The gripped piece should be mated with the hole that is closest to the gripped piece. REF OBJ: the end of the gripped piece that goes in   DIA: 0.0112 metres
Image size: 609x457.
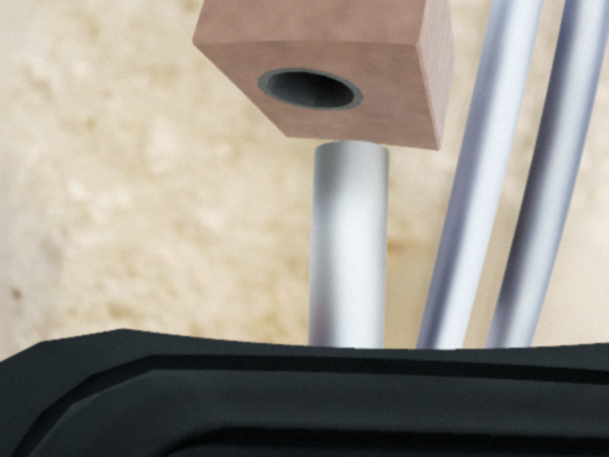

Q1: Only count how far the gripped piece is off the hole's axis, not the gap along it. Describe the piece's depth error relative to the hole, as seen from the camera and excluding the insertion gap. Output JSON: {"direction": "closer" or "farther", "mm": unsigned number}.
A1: {"direction": "farther", "mm": 1}
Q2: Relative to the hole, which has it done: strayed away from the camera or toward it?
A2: away
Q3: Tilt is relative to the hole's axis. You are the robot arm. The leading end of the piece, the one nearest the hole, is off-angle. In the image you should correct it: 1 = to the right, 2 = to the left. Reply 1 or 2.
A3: 1
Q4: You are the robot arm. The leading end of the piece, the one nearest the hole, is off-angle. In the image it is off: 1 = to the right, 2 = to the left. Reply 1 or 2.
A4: 2
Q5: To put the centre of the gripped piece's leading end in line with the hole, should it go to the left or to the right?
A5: left
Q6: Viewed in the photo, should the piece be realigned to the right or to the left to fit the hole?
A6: Left
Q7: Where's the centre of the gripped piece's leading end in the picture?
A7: [351, 151]
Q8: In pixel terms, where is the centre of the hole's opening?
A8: [310, 90]
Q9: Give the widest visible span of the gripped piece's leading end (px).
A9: 75 px
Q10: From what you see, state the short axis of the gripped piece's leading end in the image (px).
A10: 22 px
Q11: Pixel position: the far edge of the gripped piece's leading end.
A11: [348, 161]
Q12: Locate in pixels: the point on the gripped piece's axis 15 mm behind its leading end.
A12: [348, 246]
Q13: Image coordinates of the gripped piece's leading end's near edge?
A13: [356, 140]
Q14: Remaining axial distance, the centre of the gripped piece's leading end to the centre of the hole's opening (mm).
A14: 8 mm
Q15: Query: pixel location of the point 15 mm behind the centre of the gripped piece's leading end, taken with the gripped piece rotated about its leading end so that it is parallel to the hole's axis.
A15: [334, 245]
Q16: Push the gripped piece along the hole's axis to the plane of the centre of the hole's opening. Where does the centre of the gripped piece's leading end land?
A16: [361, 103]
